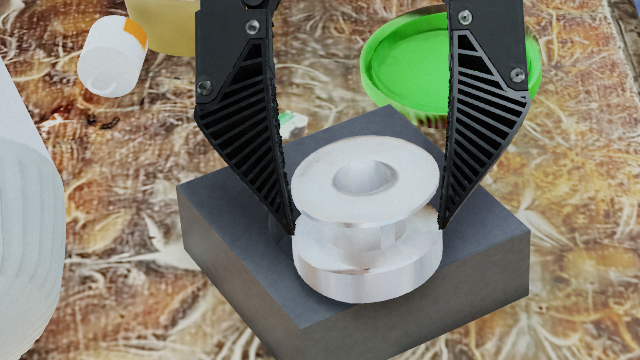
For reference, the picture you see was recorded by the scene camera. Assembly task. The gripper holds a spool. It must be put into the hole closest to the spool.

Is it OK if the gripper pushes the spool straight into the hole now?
No. Swing the spool's tail end 4 degrees to the near side, pivoting on its lower end. Move the spool 8.6 mm left and 24.0 mm to the far side. Then push it straight in.
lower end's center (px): (365, 254)
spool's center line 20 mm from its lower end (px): (362, 205)
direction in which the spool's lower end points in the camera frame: [0.05, 0.83, 0.55]
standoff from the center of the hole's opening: 4.8 mm
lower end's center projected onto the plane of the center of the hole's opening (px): (365, 264)
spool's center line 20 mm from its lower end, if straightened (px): (362, 207)
